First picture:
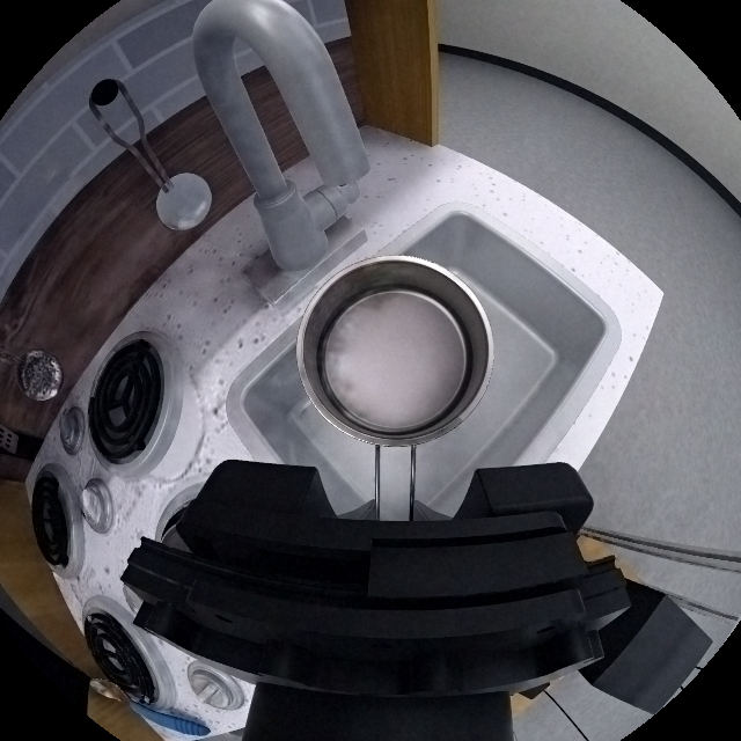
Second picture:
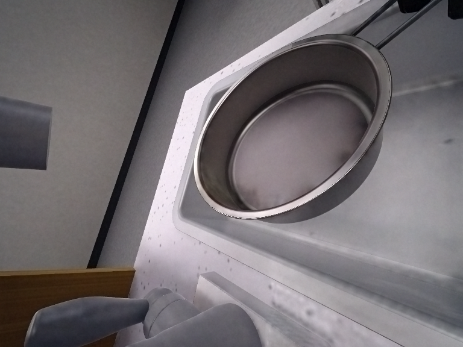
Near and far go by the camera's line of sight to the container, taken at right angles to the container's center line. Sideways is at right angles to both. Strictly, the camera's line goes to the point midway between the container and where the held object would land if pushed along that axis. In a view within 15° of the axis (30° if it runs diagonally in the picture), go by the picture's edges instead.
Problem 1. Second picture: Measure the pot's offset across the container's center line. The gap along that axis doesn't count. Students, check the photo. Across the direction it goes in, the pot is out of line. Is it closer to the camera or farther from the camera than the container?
Closer
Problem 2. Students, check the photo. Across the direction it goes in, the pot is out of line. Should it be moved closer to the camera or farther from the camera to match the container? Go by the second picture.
Farther
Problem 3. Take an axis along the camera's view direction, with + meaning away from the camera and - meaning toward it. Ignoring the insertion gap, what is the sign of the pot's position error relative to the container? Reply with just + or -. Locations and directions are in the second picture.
-
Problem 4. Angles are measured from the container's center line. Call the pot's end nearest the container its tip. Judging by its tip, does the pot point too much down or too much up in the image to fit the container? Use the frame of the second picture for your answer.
down
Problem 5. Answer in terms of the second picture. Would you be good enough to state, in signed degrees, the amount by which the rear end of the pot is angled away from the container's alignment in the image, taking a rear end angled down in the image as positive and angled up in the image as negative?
-8°
